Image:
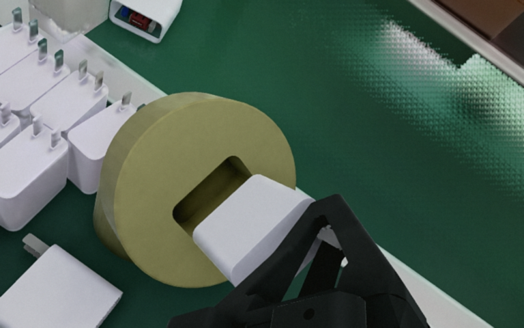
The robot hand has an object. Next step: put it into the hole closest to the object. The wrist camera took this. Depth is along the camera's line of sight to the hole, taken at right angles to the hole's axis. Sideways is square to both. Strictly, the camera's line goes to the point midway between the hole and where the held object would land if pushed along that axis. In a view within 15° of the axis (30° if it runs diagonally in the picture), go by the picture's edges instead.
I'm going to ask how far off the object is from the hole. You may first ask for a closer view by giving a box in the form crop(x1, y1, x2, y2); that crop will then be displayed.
crop(100, 98, 330, 328)
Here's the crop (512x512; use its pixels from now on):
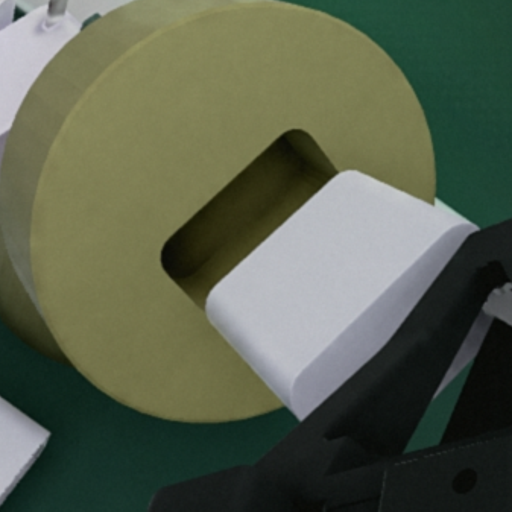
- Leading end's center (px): [307, 268]
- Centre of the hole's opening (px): [256, 221]
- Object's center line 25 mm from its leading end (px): [352, 302]
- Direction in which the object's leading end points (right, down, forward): [-0.45, -0.18, 0.88]
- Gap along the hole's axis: 0.0277 m
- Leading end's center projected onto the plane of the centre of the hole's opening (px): [259, 233]
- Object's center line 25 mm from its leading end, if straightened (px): [359, 307]

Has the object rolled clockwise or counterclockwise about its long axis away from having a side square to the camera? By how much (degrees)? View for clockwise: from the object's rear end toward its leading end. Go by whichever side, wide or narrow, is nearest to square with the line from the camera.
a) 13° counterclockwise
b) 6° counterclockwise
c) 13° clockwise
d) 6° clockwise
c

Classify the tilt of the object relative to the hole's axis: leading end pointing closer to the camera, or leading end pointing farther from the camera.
Farther

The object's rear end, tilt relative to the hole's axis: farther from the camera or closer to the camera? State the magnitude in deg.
5° closer

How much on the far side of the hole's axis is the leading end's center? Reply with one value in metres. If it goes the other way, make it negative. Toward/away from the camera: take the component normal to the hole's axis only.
0.0029

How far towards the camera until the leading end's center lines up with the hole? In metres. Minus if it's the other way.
0.0029

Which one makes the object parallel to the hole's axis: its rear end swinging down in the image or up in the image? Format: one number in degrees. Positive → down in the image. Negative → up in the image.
0
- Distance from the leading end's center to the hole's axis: 0.0035 m
